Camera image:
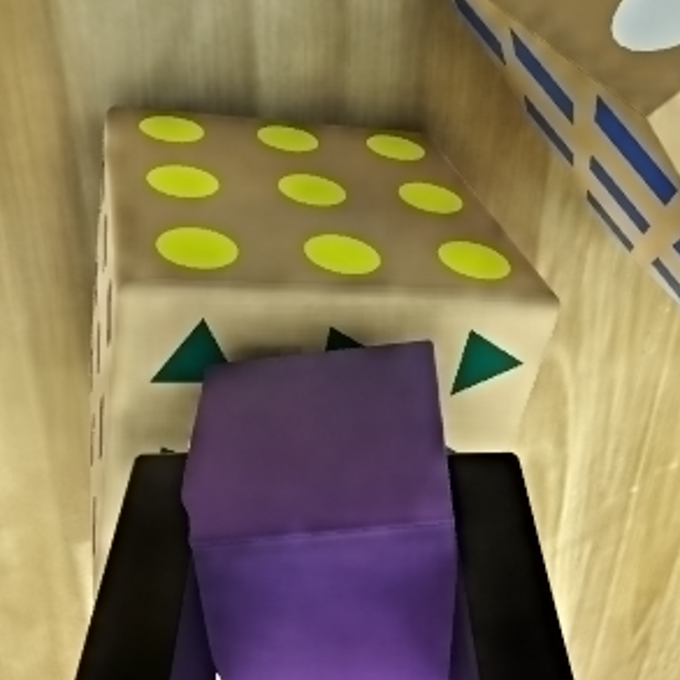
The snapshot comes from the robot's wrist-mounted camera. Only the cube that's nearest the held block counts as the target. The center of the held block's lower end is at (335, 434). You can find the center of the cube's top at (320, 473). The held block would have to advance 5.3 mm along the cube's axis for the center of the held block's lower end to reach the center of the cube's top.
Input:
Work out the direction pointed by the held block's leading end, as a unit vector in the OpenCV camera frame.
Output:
[0.01, -0.57, 0.82]
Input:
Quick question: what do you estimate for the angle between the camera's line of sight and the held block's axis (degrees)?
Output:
44.3
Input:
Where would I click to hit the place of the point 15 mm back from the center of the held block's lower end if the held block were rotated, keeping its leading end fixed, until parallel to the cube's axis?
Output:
(369, 531)
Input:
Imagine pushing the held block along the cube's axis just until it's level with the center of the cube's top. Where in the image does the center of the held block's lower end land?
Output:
(325, 405)
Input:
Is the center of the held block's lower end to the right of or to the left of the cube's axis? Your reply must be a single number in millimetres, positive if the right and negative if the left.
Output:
3.2
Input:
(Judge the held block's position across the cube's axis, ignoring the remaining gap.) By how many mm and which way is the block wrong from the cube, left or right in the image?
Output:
3.2 mm right
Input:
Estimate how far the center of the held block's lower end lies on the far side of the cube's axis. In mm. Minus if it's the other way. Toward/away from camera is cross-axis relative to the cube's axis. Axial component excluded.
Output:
-10.7
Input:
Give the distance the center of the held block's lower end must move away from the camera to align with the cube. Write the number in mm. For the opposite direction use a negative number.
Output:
10.7
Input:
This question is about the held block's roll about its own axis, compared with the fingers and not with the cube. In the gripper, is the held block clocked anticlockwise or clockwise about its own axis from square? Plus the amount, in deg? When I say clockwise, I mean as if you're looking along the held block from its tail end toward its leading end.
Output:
7.8° anticlockwise
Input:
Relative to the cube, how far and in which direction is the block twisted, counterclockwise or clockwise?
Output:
It's twisted 19.8° counterclockwise.
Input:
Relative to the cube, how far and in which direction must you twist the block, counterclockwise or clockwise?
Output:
Twist it 19.8° clockwise.
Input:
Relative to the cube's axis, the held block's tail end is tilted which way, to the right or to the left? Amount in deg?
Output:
14.4° left
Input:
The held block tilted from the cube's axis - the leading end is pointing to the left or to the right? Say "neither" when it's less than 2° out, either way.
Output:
Right
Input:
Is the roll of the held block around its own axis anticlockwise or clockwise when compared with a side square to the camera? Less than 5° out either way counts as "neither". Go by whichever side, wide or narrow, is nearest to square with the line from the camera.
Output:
Anticlockwise
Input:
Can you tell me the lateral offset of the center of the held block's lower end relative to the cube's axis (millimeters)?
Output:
11.2
